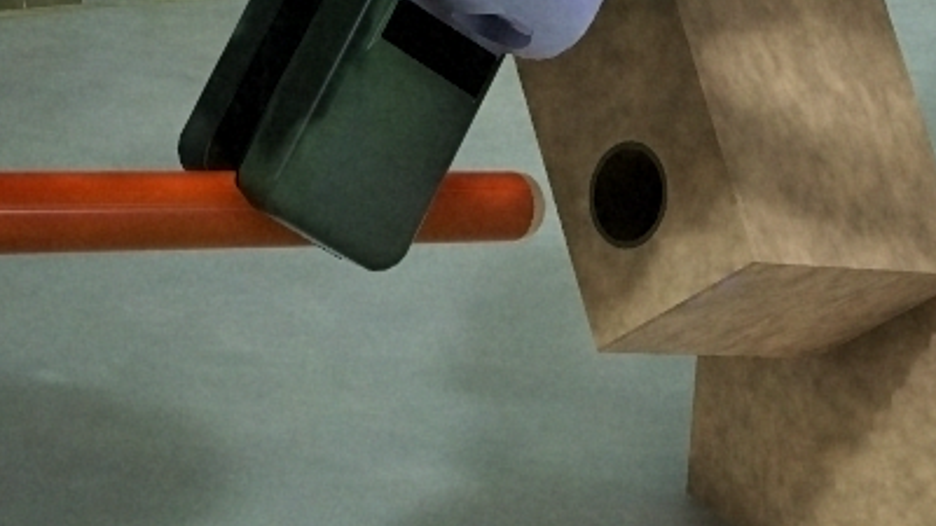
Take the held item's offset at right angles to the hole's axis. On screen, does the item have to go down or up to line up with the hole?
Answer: Up

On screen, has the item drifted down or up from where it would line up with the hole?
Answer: Down

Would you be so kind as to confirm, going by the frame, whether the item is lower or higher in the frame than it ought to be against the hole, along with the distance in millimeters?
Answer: Lower, 2 mm

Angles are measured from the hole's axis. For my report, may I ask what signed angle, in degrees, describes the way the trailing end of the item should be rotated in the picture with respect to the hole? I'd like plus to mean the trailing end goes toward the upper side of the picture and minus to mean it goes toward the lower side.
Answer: +4°
